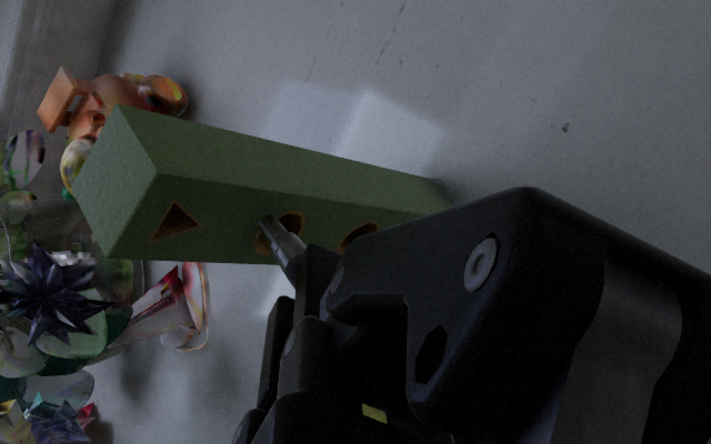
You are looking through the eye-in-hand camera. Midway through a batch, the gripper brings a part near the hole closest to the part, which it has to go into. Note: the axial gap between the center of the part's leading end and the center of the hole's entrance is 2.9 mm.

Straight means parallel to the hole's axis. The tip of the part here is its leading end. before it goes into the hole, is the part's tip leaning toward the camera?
no
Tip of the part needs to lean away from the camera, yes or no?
No
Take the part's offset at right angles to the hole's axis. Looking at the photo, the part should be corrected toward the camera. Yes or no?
No
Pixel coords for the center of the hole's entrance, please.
(280, 232)
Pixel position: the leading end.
(267, 222)
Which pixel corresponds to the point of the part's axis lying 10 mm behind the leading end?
(282, 241)
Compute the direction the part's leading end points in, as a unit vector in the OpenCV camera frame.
[-0.51, -0.54, 0.67]
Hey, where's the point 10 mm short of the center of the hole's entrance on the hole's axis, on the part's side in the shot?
(296, 255)
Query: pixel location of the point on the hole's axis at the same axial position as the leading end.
(285, 239)
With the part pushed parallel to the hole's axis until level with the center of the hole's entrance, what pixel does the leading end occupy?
(262, 216)
